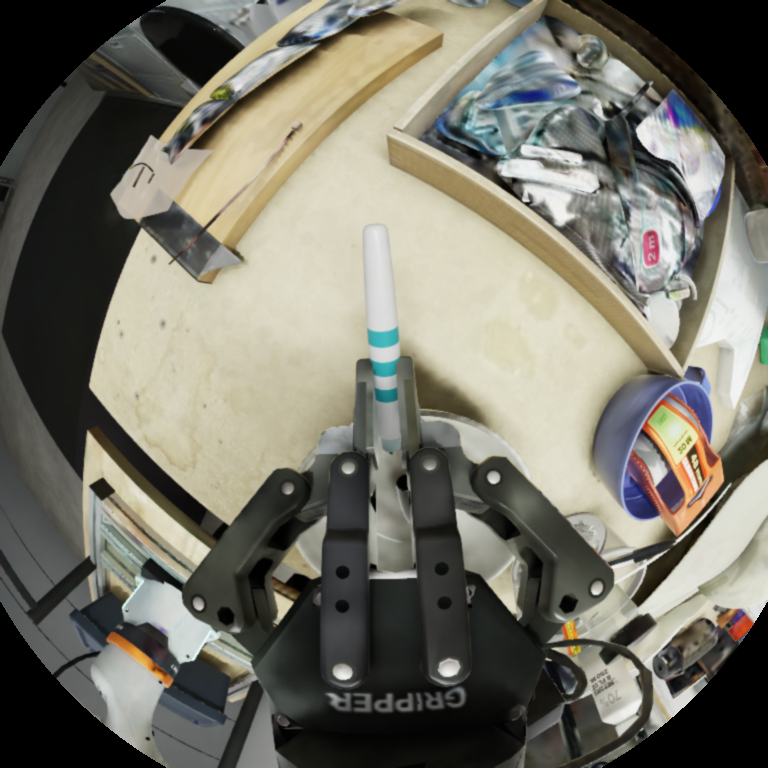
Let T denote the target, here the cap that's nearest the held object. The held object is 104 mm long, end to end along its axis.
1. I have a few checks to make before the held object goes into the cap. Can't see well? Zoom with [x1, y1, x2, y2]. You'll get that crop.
[340, 380, 470, 510]
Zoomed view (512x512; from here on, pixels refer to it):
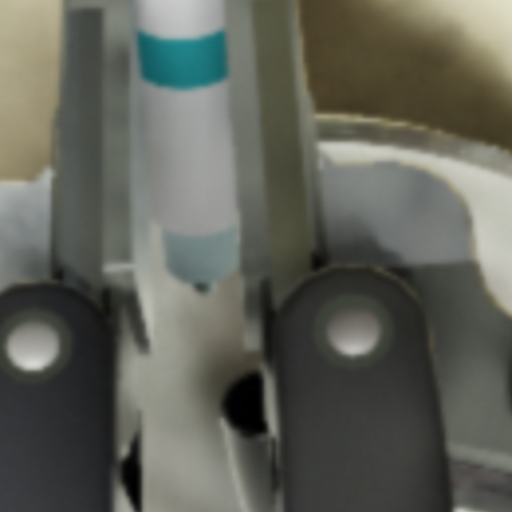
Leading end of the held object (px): (204, 290)
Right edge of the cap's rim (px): (299, 394)
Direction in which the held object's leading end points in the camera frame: [0.07, 0.80, 0.60]
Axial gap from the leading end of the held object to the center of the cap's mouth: 30.4 mm
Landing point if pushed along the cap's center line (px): (232, 421)
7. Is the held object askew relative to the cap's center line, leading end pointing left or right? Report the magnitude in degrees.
5° left
